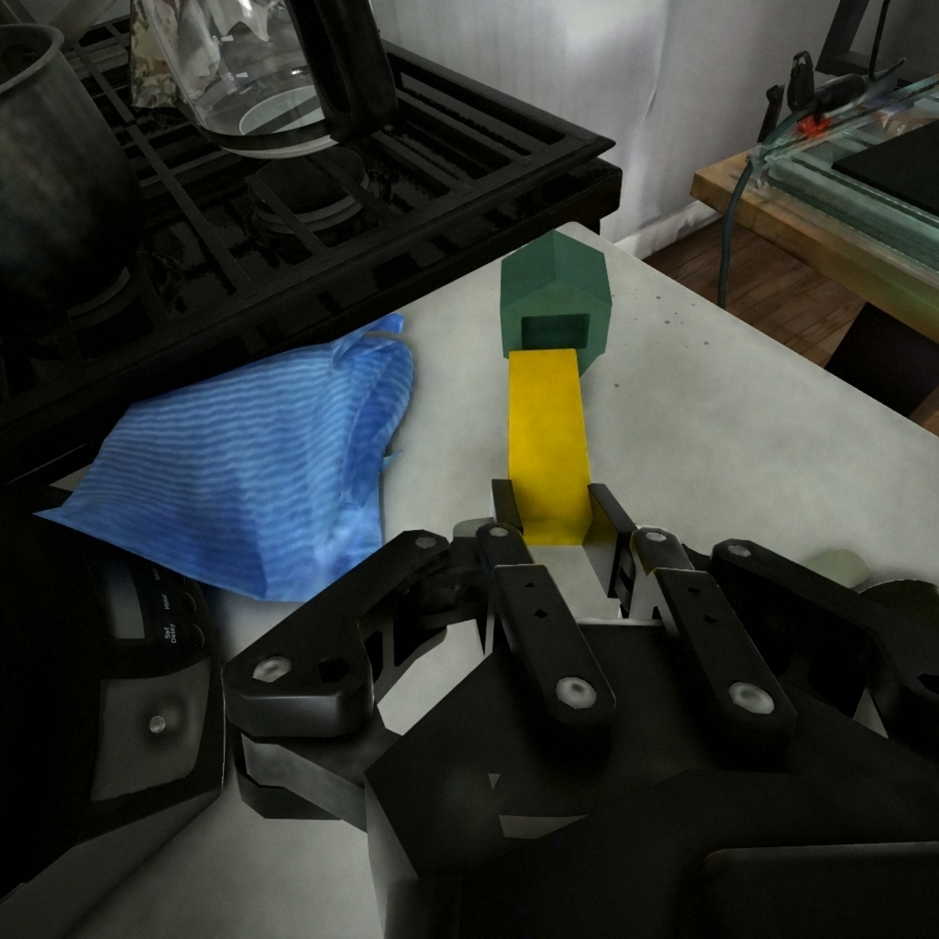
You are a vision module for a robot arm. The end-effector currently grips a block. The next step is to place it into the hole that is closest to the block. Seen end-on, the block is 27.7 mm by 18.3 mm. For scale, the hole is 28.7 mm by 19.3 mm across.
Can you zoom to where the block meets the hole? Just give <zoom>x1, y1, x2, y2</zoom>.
<zoom>360, 220, 730, 590</zoom>
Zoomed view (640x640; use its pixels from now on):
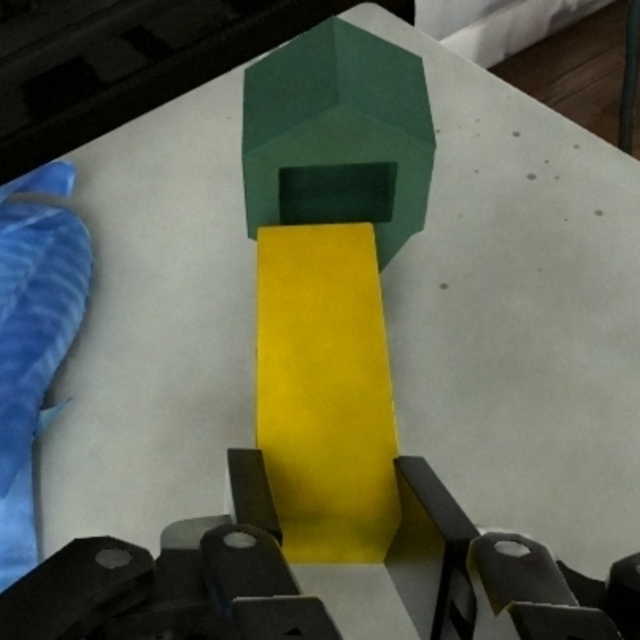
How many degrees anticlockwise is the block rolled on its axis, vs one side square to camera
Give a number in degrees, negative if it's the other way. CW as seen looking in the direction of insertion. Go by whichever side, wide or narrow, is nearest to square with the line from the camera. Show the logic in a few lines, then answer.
Across its leading end, its midline runs from (258, 253) to (370, 249)
Square to the camera, that would run from (258, 256) to (370, 247)
So it's rolled about 3° clockwise
So: -3
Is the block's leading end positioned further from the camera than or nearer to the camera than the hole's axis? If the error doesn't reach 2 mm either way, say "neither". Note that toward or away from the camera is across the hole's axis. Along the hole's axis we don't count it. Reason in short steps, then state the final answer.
Leading end at (314, 251), hole at (336, 195)
Gap along the axis ≈ 11.8 mm
Pushed straight in, it lands at (312, 219)
Its miss has a component of 20.9 px further from the camera
Scale that way ≈ 3.03 px/mm
Offset = 20.9 / 3.03 = 6.9 mm
So: Further
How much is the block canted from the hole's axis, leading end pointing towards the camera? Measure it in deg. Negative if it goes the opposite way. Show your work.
If it were straight, the block would be seen about 44° from end-on
It's seen about 42° from end-on
Its tail end leans 44 - 42 = 2° nearer to the camera, so its leading end points further from the camera
So: -2
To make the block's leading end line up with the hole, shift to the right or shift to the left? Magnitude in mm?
6.2 mm right
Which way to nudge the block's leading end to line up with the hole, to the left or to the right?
Right
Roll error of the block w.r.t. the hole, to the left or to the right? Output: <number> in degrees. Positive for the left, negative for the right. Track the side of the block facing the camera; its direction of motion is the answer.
-1
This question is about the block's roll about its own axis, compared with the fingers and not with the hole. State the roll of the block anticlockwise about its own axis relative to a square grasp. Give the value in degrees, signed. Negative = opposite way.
+8
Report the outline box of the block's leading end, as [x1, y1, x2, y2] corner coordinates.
[257, 220, 373, 280]
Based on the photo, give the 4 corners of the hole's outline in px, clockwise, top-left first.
(277, 167), (398, 161), (391, 222), (279, 227)
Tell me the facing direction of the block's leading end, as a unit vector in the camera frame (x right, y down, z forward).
[0.05, -0.80, 0.60]
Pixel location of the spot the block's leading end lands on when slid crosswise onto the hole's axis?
(338, 228)
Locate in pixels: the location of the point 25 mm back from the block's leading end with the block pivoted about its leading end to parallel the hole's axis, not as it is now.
(317, 327)
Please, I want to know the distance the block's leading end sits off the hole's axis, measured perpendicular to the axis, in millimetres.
9.2
